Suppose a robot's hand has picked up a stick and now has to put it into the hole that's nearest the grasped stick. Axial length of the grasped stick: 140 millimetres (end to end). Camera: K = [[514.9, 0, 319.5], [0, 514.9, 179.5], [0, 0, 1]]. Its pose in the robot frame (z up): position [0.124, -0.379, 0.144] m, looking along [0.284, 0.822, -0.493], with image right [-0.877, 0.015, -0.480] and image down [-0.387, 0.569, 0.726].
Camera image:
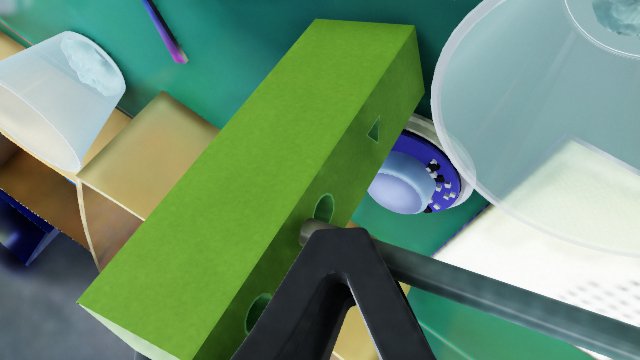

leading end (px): [304, 231]
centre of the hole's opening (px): [323, 212]
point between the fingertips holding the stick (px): [348, 239]
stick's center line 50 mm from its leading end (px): [484, 293]
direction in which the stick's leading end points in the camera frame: [-0.87, -0.26, 0.42]
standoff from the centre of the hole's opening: 1.1 mm
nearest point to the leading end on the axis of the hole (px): [327, 213]
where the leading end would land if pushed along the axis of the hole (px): [301, 229]
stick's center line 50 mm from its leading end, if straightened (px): [483, 288]

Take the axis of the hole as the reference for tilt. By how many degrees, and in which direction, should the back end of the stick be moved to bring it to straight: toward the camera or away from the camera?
6°, toward the camera

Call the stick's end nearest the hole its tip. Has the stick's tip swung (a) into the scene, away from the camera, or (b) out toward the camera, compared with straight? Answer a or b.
b

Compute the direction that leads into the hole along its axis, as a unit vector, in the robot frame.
[0.96, 0.28, 0.00]

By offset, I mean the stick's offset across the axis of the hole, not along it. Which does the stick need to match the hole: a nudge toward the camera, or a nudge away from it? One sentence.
It needs a nudge away from the camera.

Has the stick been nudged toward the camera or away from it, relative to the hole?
Toward it

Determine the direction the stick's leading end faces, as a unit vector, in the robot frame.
[0.98, 0.18, 0.03]

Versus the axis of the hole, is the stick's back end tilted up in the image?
no

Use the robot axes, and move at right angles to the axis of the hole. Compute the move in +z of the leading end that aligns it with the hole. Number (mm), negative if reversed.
-10.5

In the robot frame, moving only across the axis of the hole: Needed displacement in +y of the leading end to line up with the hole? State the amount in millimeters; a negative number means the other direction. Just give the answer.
4.9

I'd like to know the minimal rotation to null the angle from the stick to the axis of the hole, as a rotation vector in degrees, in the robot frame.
[0, 1, 6]
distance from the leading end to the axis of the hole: 11.7 mm
